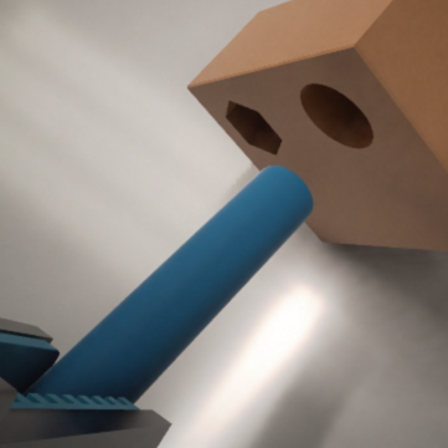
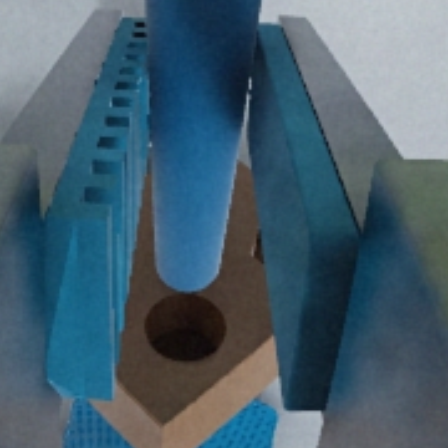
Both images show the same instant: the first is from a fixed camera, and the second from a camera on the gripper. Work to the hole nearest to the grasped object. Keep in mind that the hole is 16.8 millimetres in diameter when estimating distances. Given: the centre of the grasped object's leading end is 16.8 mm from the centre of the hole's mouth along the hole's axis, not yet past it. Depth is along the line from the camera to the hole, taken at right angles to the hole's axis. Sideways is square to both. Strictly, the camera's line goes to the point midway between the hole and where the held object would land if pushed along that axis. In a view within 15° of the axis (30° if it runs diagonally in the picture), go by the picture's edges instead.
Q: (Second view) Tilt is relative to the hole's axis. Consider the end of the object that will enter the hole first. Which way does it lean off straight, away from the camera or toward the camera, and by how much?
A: Away from the camera, 15°
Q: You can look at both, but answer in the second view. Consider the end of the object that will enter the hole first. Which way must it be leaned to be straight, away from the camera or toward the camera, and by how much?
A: Toward the camera, 15°
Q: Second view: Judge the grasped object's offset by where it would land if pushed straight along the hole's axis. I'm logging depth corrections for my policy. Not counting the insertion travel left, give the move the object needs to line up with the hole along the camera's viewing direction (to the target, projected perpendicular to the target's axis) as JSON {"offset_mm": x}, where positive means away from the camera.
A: {"offset_mm": -4.1}
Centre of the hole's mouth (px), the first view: (336, 116)
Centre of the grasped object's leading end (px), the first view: (287, 191)
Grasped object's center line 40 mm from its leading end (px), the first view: (138, 340)
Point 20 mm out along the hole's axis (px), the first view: (274, 192)
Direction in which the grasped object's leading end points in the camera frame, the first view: [0.52, -0.54, 0.66]
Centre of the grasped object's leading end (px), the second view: (187, 262)
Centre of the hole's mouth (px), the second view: (185, 326)
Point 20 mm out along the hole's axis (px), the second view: (189, 270)
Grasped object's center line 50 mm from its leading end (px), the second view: (196, 119)
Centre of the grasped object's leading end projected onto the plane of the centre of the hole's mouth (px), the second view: (184, 310)
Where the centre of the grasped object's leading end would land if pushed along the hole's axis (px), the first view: (337, 129)
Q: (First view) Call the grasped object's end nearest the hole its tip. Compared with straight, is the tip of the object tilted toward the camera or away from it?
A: The tip is tilted 14° away from the camera.
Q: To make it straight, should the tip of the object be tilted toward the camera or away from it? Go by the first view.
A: The tip should be tilted 14° toward the camera.
